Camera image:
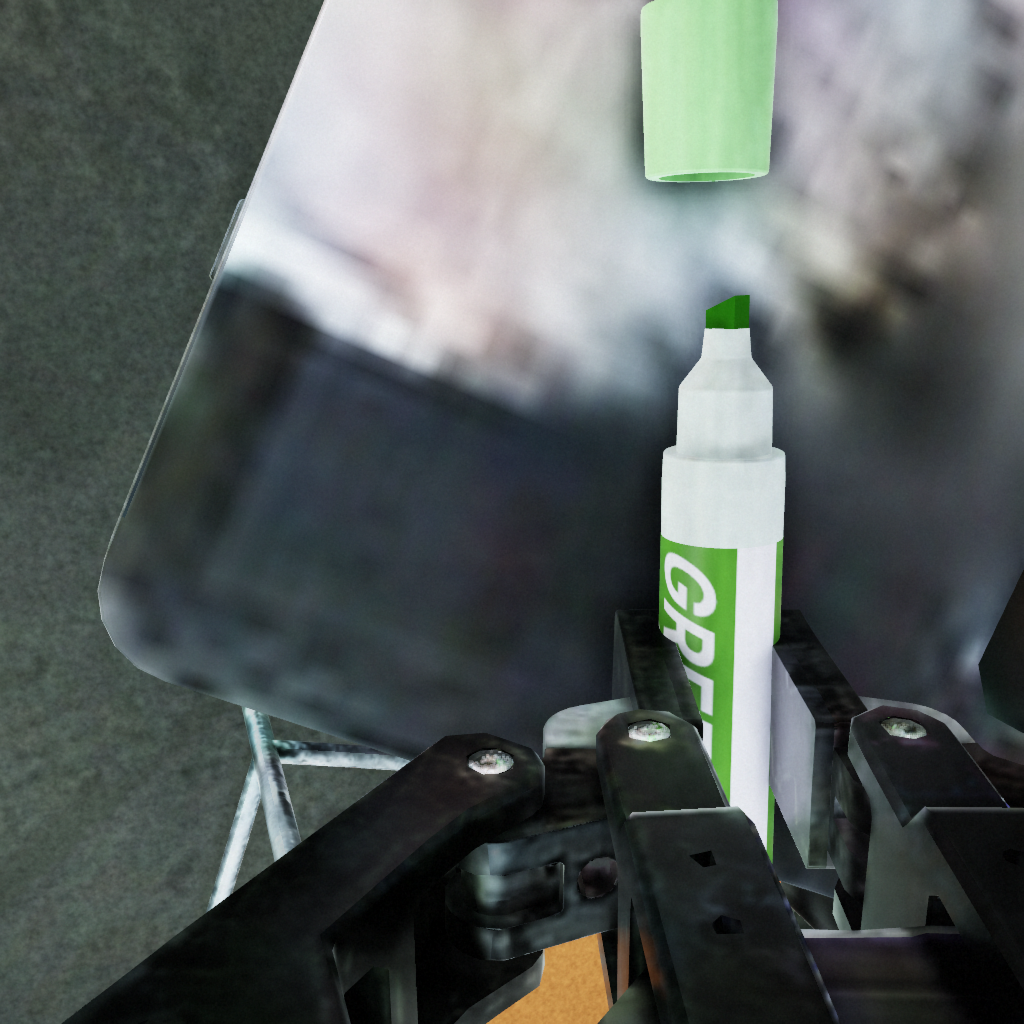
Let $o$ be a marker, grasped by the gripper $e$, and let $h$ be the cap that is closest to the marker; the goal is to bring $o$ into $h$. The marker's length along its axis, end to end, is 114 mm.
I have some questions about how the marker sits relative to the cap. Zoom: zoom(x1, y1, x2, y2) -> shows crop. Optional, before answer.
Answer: zoom(500, 90, 920, 510)
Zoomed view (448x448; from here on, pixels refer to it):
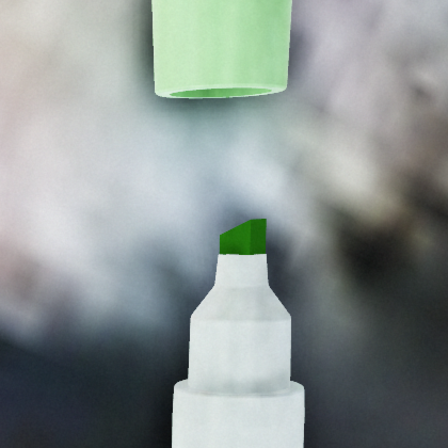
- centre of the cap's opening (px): [220, 92]
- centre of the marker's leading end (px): [247, 218]
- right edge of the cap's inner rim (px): [272, 90]
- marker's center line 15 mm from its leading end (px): [243, 336]
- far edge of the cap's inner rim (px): [220, 96]
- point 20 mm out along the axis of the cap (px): [218, 245]
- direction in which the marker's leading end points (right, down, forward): [-0.02, -0.98, -0.22]
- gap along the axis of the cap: 16.3 mm
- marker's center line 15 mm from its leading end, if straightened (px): [245, 336]
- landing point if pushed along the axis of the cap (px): [249, 85]
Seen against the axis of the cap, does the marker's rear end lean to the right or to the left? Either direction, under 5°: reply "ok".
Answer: ok
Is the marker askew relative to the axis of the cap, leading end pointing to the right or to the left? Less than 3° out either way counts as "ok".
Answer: ok
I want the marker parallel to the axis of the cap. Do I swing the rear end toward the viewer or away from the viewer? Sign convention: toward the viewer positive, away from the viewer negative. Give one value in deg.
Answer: 0
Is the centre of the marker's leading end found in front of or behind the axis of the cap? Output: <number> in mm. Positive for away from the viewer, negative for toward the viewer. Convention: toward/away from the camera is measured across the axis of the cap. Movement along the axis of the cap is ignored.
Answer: -8.9
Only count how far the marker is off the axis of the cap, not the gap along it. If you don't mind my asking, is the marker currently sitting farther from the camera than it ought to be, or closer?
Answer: closer
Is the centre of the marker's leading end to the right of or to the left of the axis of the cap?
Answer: right
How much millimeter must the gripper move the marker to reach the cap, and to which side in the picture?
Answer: 3.7 mm to the left
